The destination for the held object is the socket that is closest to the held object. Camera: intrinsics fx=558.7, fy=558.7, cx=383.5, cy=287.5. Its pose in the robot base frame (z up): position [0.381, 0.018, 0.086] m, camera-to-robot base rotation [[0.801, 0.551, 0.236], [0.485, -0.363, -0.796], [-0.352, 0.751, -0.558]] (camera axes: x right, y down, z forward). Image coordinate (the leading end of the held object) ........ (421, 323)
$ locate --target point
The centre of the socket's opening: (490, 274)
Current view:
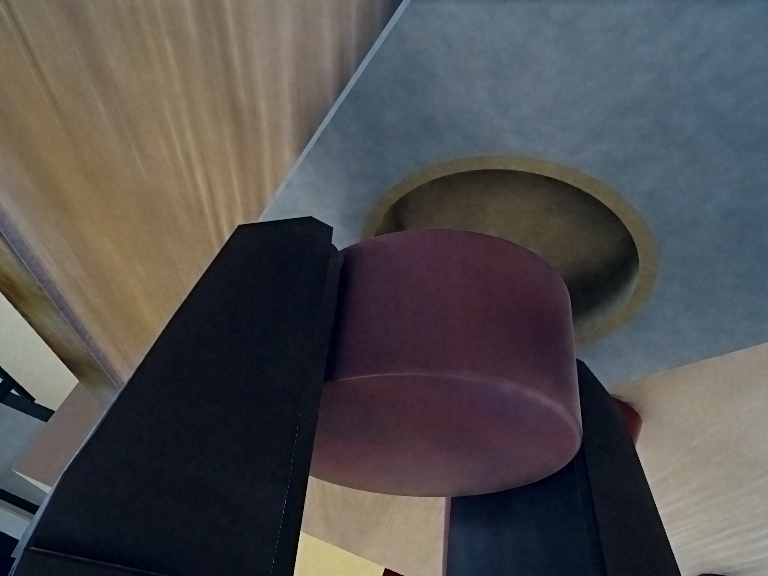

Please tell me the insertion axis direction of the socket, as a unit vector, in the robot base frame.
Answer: [0.00, 0.00, -1.00]
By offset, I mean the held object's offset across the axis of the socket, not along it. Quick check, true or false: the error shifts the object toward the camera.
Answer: True
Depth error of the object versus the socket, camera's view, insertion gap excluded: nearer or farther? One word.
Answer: nearer
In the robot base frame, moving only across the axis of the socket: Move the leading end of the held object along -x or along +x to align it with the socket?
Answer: +x
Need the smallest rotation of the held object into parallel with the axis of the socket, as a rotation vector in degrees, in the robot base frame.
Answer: [7, -12, 0]
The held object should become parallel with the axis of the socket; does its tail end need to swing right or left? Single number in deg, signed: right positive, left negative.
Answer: -14
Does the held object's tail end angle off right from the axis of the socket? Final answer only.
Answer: Yes
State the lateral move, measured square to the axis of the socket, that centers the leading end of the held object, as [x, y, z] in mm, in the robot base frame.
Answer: [6.7, 1.6, 0.0]
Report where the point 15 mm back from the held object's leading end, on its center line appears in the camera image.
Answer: (411, 429)
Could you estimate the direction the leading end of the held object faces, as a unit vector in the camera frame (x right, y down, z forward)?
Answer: [0.12, -0.80, 0.59]
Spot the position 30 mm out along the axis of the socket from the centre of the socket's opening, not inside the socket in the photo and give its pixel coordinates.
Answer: (427, 462)
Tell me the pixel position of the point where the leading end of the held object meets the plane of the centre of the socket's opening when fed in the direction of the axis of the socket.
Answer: (449, 253)
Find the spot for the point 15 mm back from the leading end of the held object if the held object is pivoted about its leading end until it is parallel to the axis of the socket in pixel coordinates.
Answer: (381, 422)
